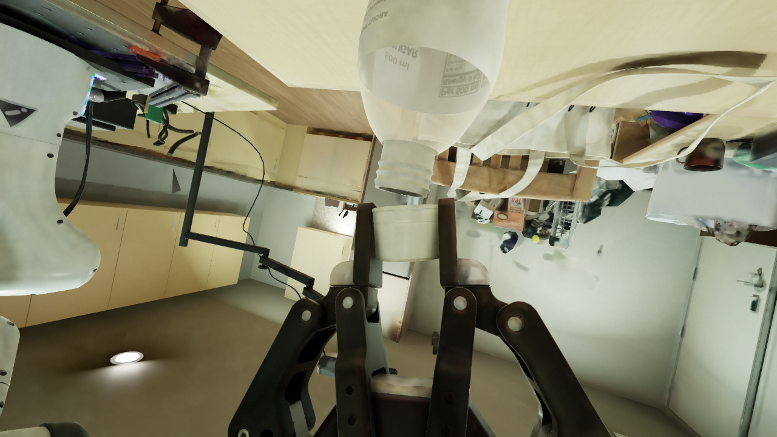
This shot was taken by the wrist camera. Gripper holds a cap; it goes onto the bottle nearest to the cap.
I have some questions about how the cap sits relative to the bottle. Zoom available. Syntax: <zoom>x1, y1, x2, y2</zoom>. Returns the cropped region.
<zoom>360, 160, 490, 290</zoom>
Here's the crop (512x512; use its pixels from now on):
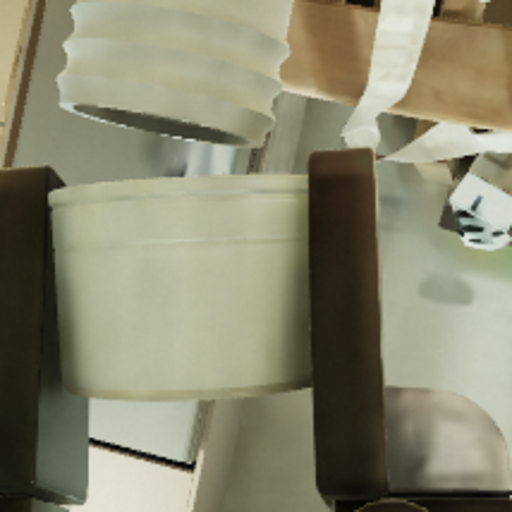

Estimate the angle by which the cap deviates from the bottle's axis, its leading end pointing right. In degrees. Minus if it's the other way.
-14

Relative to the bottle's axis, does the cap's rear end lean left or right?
Right

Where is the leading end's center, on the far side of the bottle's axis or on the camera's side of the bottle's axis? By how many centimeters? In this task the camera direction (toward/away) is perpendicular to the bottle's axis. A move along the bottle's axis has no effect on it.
Unclear from this view: probably between 0.90 cm to the camera's side and 0.40 cm to the far side. I'd look again from closer, or from another side.

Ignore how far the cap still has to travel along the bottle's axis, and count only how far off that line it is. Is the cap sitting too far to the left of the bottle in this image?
No

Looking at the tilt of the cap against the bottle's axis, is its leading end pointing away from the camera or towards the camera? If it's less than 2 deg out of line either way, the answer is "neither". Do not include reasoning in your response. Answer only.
neither

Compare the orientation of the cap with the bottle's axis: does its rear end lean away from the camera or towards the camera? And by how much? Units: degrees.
Towards, 1 deg
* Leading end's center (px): x=184, y=186
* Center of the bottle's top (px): x=160, y=125
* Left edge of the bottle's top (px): x=58, y=105
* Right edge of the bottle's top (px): x=264, y=146
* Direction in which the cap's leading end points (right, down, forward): [-0.05, -1.00, 0.03]
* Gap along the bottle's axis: 0.66 cm
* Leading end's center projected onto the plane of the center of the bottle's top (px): x=196, y=130
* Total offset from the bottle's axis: 0.51 cm
